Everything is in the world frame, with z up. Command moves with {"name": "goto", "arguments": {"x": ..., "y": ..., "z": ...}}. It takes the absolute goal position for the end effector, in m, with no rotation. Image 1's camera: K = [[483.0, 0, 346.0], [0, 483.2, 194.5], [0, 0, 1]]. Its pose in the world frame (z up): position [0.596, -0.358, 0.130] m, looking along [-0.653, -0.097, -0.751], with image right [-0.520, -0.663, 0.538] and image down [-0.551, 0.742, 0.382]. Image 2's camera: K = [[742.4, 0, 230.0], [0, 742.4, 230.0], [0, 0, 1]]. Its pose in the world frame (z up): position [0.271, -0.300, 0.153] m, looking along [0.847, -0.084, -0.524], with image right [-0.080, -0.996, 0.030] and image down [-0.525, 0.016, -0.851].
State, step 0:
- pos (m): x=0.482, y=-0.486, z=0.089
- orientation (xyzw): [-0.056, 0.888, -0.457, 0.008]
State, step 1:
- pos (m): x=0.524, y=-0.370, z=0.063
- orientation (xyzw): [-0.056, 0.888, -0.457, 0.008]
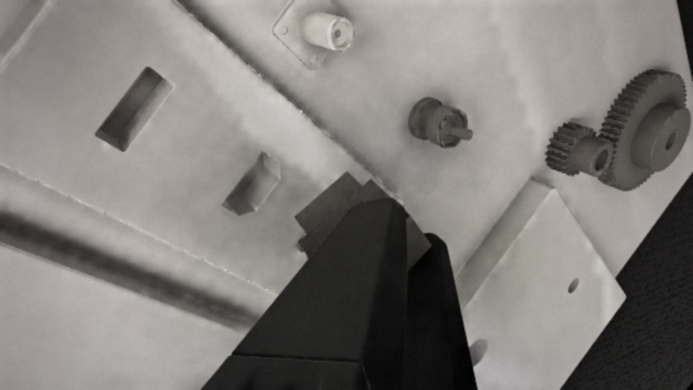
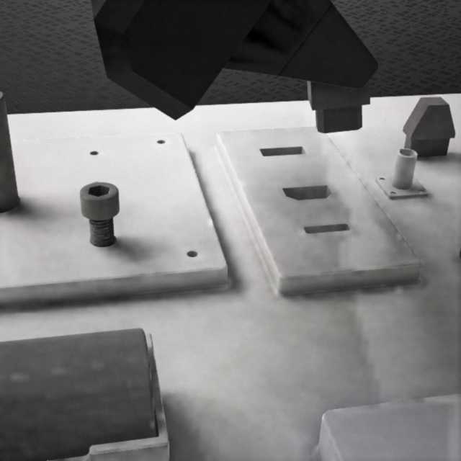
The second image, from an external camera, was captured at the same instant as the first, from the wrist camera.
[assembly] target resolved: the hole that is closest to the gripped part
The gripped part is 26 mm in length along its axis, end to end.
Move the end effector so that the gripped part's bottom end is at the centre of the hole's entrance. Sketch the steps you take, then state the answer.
Now at x=0.524, y=-0.370, z=0.063
Move by x=0.001, y=0.009, z=-0.028
x: 0.524 + 0.001 = 0.525
y: -0.370 + 0.009 = -0.361
z: 0.063 - 0.028 = 0.035
=> {"name": "goto", "arguments": {"x": 0.525, "y": -0.361, "z": 0.035}}
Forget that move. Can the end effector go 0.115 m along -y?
{"name": "goto", "arguments": {"x": 0.524, "y": -0.485, "z": 0.063}}
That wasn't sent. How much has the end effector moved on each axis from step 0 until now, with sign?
x=0.042, y=0.116, z=-0.026
